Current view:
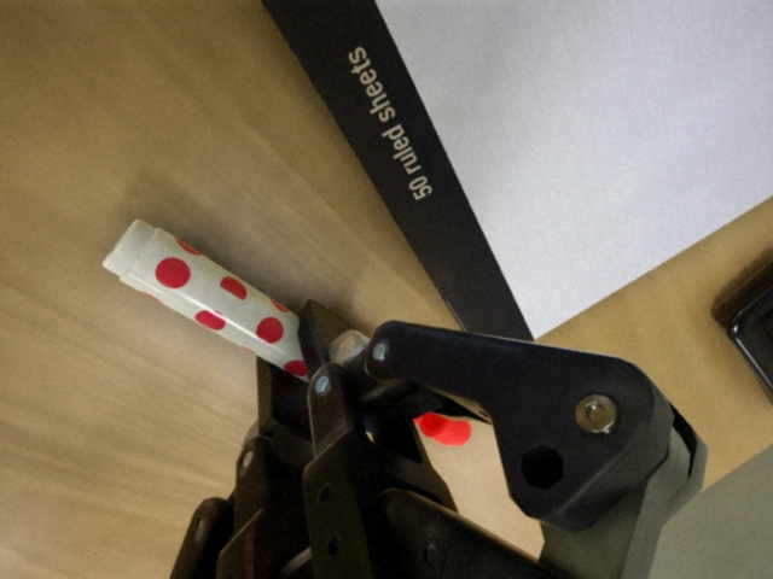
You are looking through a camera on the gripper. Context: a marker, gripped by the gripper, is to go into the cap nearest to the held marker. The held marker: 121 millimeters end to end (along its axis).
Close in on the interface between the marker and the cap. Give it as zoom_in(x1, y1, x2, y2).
zoom_in(360, 380, 490, 510)
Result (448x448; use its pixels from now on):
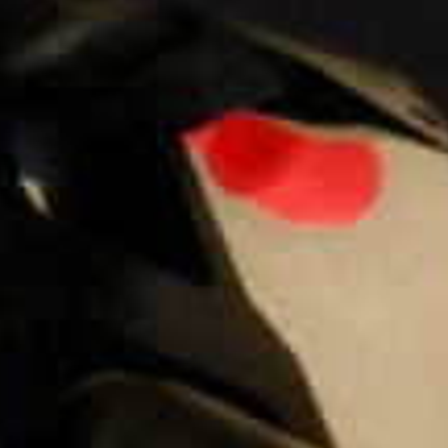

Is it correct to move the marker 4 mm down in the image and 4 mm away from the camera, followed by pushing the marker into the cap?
No. That move goes the wrong way. Move the marker 4 mm up in the image and 4 mm away from the camera. Then slide it straight in.

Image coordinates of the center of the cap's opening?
[255, 125]

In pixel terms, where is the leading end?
[196, 130]

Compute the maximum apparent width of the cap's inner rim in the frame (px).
109

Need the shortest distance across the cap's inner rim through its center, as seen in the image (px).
78

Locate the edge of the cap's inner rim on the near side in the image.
[290, 146]

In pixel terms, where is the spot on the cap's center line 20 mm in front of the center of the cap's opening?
[150, 61]

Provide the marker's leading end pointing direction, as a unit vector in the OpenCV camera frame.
[0.67, 0.53, 0.51]

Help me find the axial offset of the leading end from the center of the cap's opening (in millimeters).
12

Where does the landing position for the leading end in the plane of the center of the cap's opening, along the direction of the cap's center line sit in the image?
[258, 167]
